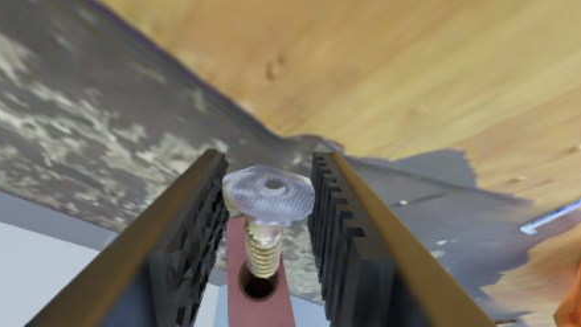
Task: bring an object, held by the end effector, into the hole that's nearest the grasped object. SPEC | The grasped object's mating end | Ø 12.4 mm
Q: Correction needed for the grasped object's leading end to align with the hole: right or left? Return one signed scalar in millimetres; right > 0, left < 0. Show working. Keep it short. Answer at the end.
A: Leading end at (263, 261), hole at (258, 277)
Gap along the axis ≈ 22.6 mm
Pushed straight in, it lands at (263, 281)
Its miss has a component of 4.6 px right
Scale that way ≈ 2.22 px/mm
Offset = 4.6 / 2.22 = 2.1 mm
Answer: -2.1

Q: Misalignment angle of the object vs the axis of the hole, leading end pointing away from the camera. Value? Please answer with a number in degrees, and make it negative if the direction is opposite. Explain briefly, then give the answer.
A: Leading end at (263, 261)
50 mm back along its center line: (264, 178)
If it were straight, that would be at (262, 179)
The difference has a component of 0.9 px away from the camera
At about 3.29 px/mm, that's 0.9 / 3.29 = 0.3 mm
Its rear end leans asin(0.3 / 50) = 0° that way
Answer: 0

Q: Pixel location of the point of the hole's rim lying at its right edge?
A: (276, 276)

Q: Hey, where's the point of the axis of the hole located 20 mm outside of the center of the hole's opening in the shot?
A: (257, 259)

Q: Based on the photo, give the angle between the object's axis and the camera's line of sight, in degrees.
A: 21

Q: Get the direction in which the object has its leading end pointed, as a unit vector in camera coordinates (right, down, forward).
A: [0.00, 0.75, 0.66]

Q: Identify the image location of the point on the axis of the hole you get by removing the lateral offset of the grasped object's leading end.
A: (257, 257)
